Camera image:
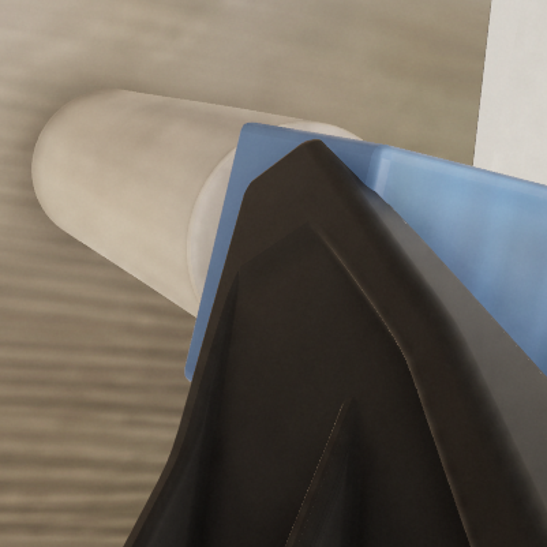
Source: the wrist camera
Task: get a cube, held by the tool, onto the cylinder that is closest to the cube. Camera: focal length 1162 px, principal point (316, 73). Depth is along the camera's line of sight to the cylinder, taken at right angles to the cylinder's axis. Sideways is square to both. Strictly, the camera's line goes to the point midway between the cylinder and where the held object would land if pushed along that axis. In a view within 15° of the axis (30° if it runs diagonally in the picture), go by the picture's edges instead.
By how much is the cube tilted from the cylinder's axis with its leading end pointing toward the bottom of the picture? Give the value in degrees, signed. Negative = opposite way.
1
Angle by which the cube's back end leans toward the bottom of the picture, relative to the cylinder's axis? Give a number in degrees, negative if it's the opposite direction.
-1
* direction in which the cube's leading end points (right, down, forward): [-0.45, -0.03, 0.89]
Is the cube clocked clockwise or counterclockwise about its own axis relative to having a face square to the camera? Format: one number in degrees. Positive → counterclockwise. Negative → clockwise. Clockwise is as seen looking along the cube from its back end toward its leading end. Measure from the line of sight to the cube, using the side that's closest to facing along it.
9
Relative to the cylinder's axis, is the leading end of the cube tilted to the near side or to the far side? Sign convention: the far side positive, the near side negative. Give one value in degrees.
-1
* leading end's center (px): (333, 271)
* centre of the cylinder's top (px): (303, 239)
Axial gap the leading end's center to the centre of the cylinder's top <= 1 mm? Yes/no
no
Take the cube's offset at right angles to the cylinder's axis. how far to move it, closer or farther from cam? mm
farther, 4.0 mm
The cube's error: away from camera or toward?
Toward the camera.
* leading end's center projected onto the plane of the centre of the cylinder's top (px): (269, 244)
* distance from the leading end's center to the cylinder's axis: 4.5 mm
